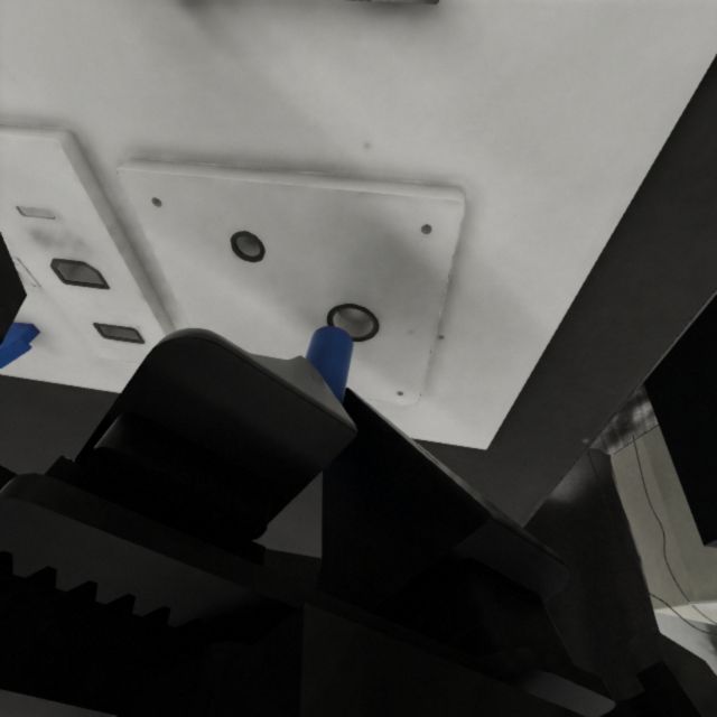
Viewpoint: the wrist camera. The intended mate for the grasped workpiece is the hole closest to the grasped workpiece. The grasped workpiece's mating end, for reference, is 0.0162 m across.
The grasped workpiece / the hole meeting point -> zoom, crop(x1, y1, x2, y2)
crop(270, 270, 430, 430)
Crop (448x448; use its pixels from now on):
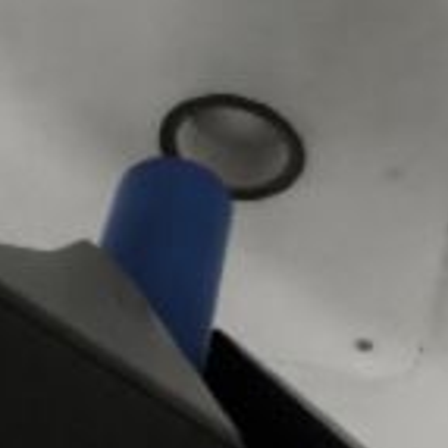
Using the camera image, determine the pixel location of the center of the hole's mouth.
(231, 150)
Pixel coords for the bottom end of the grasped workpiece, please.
(175, 203)
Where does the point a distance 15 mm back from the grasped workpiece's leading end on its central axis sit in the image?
(154, 277)
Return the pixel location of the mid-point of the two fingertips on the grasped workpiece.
(148, 318)
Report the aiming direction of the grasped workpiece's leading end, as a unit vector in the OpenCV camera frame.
[0.11, -0.64, 0.76]
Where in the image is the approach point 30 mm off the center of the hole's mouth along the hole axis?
(190, 313)
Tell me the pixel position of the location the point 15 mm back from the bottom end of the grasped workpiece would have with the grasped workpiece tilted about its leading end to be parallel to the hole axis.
(149, 290)
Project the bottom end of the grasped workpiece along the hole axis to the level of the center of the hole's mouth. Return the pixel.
(198, 122)
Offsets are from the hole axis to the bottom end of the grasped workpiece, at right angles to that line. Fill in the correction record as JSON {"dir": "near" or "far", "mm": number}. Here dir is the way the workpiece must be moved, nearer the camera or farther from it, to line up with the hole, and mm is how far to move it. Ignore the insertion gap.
{"dir": "far", "mm": 3.7}
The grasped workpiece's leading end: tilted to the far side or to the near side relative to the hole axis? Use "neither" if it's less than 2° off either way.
Far side
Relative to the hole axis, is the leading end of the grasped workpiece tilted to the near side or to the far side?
Far side
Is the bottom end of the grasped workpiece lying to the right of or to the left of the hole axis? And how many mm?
Left, 5.7 mm
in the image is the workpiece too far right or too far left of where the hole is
too far left
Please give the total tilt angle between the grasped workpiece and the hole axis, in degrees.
10°
